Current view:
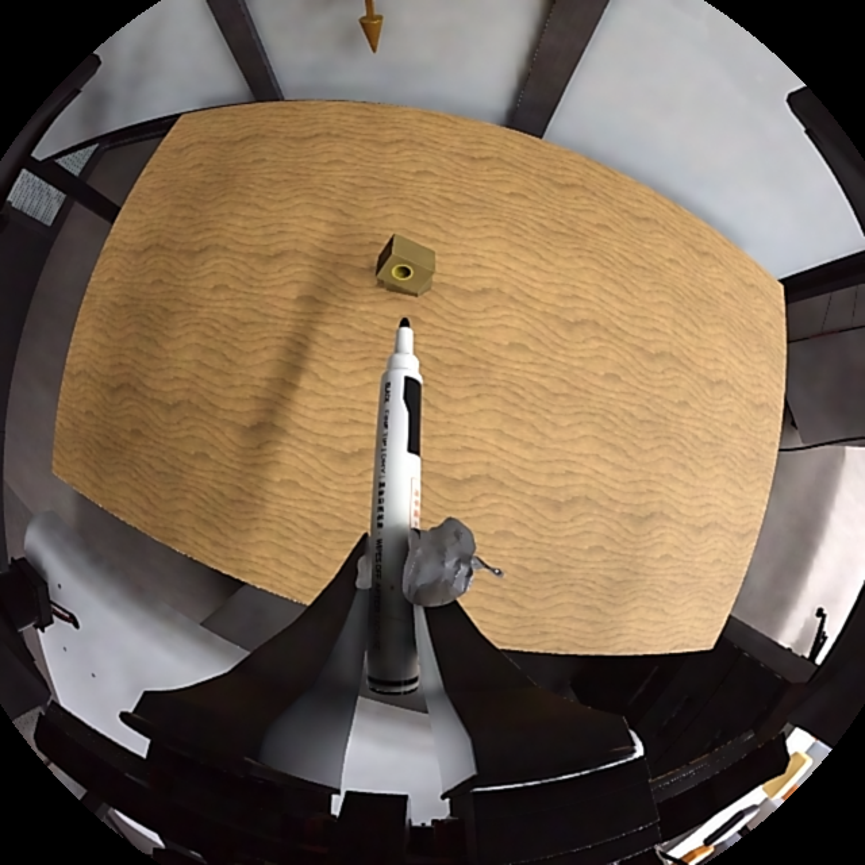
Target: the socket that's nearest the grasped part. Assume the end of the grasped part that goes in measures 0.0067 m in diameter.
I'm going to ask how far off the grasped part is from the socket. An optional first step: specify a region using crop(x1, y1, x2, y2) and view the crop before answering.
crop(350, 240, 520, 410)
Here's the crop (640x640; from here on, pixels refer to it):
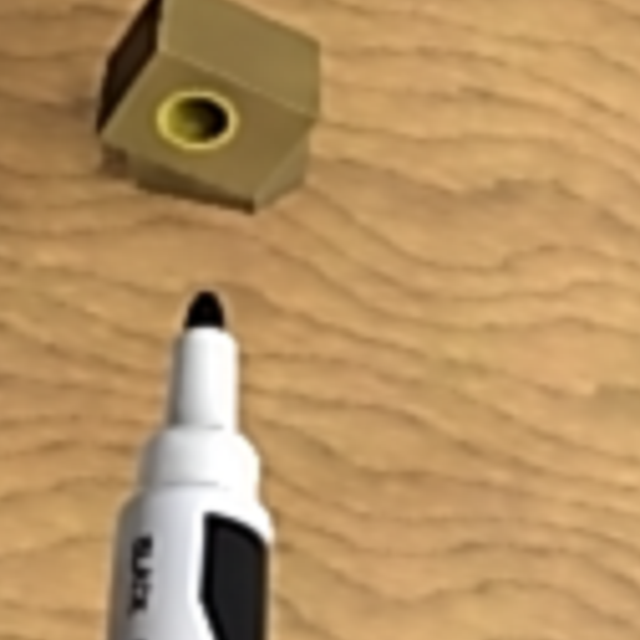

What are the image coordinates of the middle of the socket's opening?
(196, 120)

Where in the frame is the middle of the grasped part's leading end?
(207, 293)

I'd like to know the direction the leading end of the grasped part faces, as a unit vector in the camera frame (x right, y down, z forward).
[0.01, -0.93, 0.37]

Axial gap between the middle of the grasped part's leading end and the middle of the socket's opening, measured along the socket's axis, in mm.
23 mm

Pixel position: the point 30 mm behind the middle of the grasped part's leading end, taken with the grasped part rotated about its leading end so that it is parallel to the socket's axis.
(193, 540)

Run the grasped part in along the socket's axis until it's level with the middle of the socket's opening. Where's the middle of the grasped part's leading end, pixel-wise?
(217, 144)

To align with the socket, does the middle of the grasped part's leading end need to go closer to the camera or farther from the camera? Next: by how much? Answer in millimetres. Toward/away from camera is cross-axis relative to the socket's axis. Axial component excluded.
Closer, 4 mm

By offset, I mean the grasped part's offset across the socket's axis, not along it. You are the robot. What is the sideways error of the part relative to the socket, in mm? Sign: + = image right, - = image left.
+3 mm

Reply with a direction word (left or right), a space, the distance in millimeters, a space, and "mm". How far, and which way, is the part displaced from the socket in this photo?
right 3 mm

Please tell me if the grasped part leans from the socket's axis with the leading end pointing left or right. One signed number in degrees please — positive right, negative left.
0
